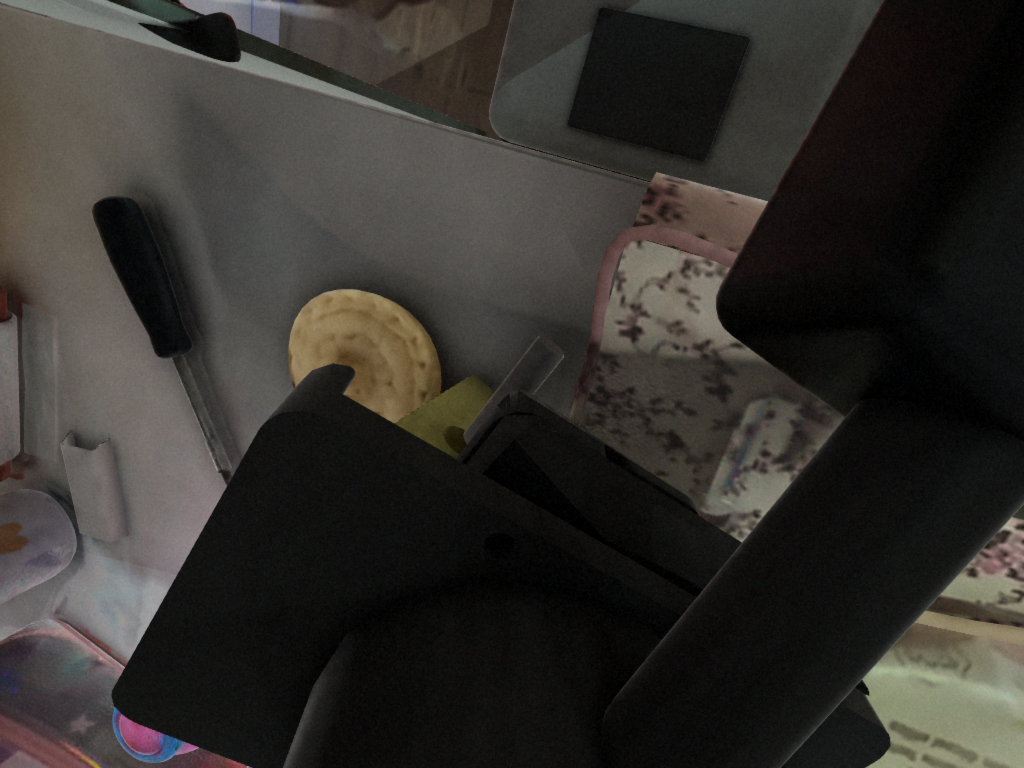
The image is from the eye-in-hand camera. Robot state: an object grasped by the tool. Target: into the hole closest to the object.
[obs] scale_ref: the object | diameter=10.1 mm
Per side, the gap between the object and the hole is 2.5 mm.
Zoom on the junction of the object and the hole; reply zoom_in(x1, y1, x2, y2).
zoom_in(370, 380, 530, 540)
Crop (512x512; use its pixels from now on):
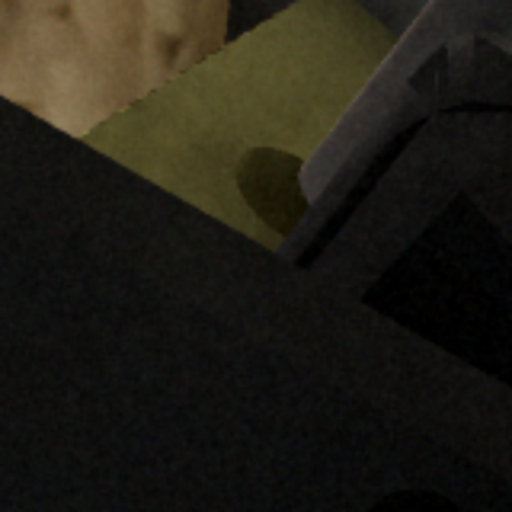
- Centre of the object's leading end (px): (331, 206)
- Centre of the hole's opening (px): (293, 197)
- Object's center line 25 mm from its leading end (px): (465, 37)
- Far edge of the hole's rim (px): (316, 169)
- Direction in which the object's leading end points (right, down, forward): [-0.57, 0.72, 0.40]
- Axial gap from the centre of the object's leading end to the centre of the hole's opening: 7.3 mm
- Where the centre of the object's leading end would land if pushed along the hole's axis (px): (295, 251)
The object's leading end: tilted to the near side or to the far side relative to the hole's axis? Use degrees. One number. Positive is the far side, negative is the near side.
-1
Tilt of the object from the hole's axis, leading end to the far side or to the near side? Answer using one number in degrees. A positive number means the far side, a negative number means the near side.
-1
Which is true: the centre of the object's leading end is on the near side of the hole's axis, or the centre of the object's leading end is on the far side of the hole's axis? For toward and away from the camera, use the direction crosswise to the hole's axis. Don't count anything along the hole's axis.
Near side
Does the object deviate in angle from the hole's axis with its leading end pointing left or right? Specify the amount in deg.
Right, 1°
